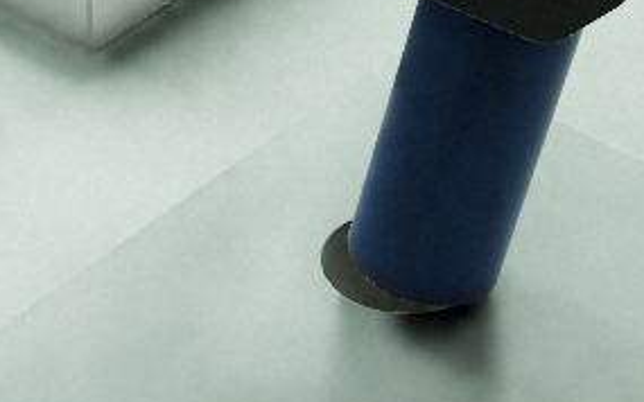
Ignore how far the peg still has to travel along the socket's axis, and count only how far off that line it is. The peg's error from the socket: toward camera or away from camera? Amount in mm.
Toward camera, 4 mm.
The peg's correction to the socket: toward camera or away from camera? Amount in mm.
Away from camera, 4 mm.
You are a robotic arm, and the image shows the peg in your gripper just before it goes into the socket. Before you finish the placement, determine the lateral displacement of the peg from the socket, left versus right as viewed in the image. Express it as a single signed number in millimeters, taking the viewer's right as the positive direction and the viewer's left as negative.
+2 mm
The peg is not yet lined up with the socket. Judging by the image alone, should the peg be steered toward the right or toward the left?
Toward the left
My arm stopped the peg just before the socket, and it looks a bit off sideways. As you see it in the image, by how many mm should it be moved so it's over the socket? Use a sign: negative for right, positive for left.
+2 mm
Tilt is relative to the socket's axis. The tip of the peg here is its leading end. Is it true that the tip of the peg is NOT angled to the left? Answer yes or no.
no
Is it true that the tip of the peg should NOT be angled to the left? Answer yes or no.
yes
